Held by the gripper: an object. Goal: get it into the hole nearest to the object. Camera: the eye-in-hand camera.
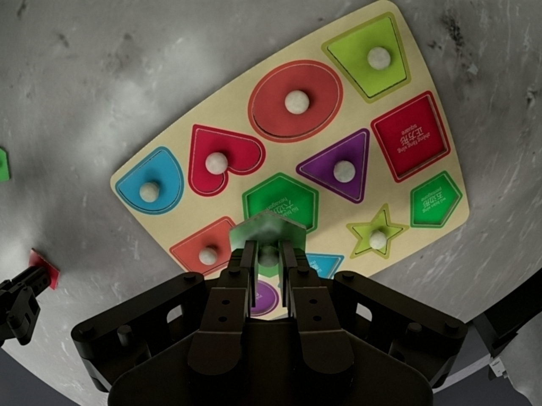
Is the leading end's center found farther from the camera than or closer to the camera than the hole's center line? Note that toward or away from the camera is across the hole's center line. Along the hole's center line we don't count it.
farther

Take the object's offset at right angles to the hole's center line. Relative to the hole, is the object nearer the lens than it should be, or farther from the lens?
Farther

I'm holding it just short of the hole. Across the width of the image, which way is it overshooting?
To the left.

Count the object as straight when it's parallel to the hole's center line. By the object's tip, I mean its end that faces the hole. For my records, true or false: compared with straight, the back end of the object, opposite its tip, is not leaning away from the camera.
False
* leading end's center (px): [268, 244]
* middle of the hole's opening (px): [281, 212]
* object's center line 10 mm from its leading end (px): [268, 256]
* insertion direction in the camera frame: [0.00, -0.46, 0.89]
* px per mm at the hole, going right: 1.5
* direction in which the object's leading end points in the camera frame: [-0.02, -0.51, 0.86]
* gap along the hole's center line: 29.1 mm
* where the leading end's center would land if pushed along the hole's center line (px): [268, 219]
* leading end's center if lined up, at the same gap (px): [282, 236]
